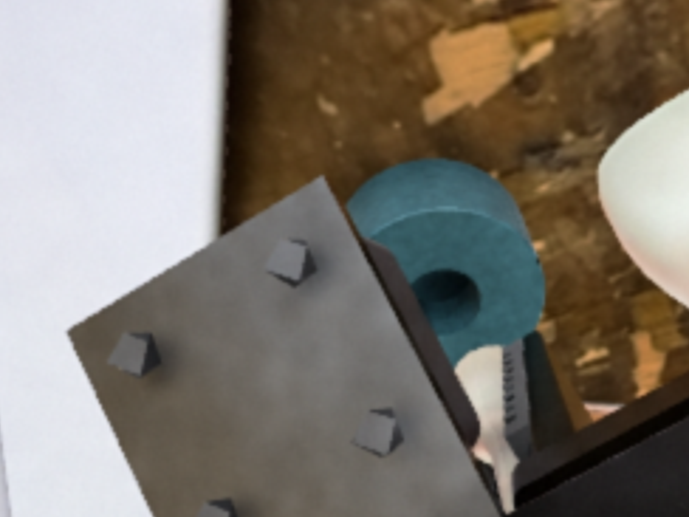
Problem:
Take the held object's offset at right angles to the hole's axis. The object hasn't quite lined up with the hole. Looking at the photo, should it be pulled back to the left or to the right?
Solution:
It should be pulled back to the left.
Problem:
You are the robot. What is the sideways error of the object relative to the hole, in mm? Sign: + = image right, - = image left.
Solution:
+6 mm
